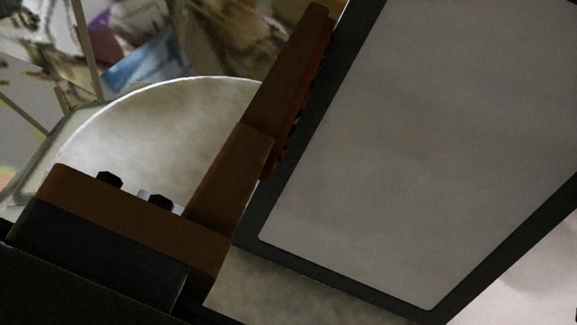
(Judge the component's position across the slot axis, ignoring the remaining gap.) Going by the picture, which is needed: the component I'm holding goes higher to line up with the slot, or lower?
higher
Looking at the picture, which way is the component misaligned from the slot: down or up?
Down
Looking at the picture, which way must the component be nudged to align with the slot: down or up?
Up
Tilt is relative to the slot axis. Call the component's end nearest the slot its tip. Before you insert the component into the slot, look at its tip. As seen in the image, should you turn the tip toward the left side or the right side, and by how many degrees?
The right side, 2 degrees
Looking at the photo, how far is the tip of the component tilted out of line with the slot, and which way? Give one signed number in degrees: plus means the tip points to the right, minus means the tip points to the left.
-2°
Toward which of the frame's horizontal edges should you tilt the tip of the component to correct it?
Toward the top edge
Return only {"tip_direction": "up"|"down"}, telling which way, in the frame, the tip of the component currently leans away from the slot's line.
{"tip_direction": "down"}
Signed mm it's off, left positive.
-26.6 mm
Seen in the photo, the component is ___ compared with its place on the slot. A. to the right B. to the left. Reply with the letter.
A
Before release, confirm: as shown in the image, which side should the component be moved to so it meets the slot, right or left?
Left
